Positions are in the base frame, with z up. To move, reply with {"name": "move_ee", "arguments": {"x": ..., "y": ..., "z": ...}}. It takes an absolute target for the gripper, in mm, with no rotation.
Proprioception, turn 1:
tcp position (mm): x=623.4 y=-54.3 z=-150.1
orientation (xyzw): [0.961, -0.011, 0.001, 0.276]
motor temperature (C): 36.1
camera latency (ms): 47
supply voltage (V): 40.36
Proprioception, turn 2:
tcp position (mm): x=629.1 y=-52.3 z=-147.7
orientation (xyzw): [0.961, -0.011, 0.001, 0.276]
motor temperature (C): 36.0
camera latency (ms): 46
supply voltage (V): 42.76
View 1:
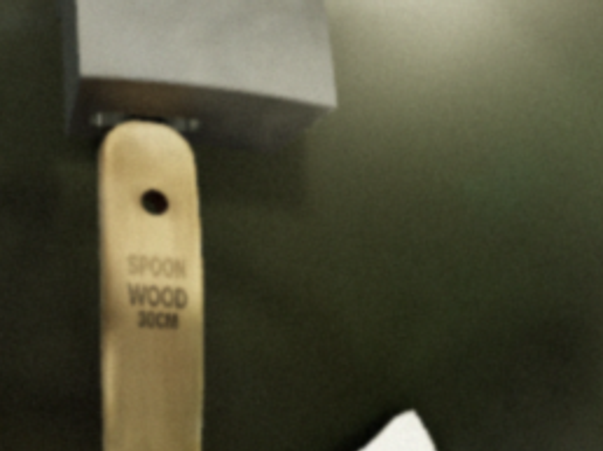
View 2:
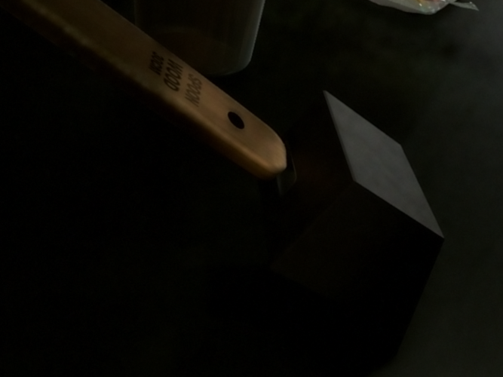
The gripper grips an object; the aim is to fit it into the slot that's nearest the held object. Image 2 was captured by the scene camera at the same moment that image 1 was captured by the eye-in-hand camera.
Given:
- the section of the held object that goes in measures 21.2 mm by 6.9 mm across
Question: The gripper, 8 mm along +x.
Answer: {"name": "move_ee", "arguments": {"x": 637.1, "y": -52.3, "z": -147.7}}
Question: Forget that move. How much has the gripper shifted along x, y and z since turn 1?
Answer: x=5.7 y=2.0 z=2.4
